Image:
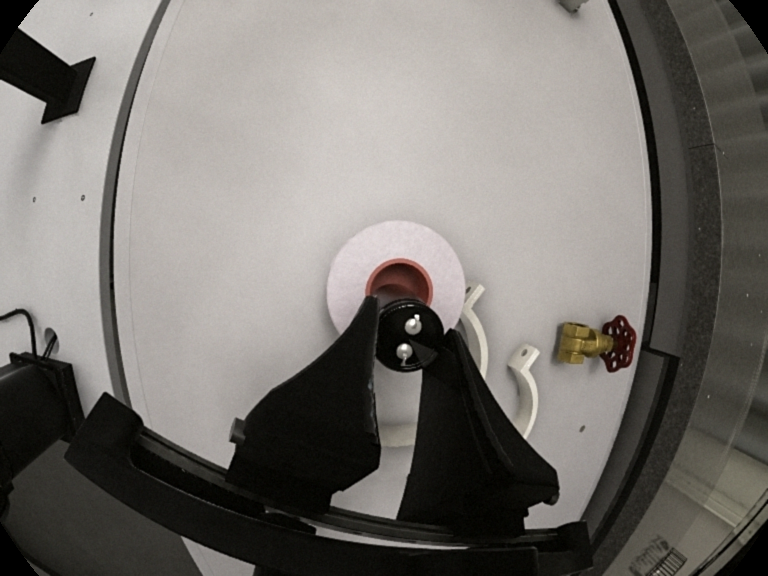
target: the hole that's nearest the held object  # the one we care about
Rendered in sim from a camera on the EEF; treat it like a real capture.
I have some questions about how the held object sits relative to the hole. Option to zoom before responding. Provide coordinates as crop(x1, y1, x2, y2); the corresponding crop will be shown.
crop(280, 180, 450, 350)
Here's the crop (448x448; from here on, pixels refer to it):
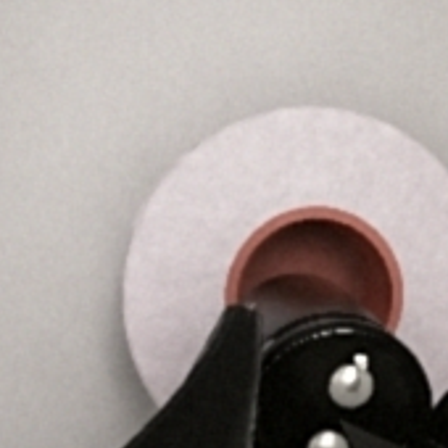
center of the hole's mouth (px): [316, 298]
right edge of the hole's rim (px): [392, 296]
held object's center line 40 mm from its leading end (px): [334, 411]
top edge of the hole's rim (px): [316, 217]
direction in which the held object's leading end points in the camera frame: [-0.12, -0.17, 0.98]
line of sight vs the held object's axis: 16°
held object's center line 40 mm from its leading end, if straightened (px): [352, 395]
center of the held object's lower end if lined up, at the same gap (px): [323, 302]
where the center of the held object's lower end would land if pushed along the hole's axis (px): [289, 338]
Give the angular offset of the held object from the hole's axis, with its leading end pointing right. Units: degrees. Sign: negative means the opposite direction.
4
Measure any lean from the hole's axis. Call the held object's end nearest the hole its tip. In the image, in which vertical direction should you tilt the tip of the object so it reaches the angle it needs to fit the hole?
Down
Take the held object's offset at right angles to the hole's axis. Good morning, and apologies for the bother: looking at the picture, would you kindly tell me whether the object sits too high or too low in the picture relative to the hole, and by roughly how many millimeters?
Too low, by 7.8 mm
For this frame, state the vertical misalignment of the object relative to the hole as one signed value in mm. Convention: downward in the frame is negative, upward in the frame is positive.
-7.8 mm
